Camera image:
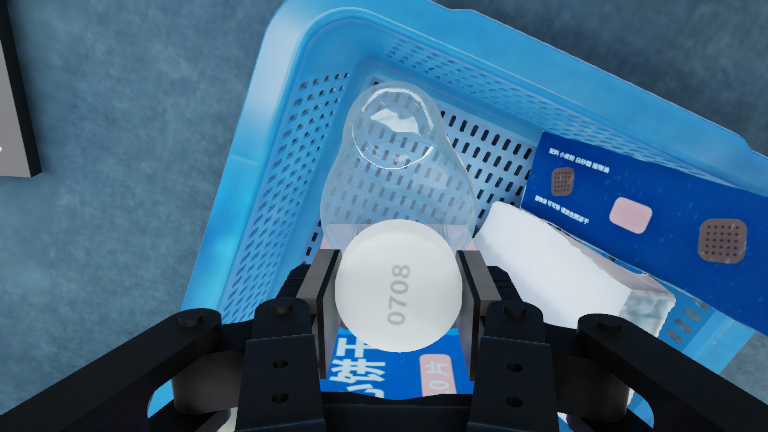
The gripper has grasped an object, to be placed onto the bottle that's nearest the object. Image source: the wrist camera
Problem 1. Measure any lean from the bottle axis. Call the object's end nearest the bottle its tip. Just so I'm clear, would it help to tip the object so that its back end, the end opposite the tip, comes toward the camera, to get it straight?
No

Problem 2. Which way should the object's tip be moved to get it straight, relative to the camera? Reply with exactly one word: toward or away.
toward

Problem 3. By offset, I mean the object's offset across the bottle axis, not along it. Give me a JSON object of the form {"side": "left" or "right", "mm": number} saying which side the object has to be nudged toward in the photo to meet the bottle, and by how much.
{"side": "right", "mm": 0.8}

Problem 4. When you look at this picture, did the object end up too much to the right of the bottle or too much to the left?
left

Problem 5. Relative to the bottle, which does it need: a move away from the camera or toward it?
toward
